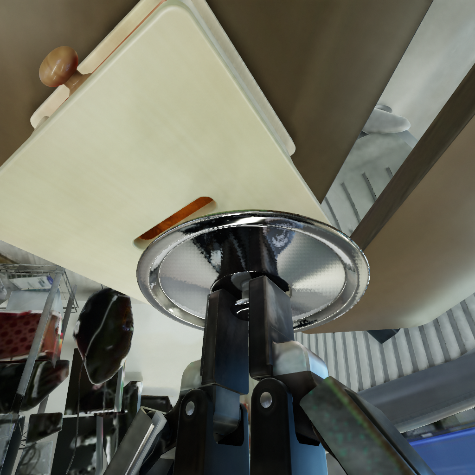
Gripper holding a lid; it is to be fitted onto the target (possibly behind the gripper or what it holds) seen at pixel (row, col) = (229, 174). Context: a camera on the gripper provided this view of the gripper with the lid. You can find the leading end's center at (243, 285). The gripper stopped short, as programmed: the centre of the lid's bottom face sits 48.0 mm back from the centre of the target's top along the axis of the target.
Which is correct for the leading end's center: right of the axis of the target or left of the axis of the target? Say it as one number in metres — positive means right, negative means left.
0.0319
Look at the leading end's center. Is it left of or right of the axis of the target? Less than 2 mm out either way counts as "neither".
Right
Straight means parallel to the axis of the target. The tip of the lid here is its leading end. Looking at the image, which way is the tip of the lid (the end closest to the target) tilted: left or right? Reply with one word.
right
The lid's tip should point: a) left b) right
a
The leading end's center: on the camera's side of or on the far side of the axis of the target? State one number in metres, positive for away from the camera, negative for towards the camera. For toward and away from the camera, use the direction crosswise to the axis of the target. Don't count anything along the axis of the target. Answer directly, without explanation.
-0.0116
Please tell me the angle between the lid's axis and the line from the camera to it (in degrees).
58.6°
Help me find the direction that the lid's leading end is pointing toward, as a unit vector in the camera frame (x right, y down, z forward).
[0.02, -0.76, 0.65]
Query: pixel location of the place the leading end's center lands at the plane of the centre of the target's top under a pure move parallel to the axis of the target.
(230, 211)
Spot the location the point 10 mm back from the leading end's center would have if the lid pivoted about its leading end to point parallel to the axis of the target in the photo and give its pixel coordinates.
(246, 305)
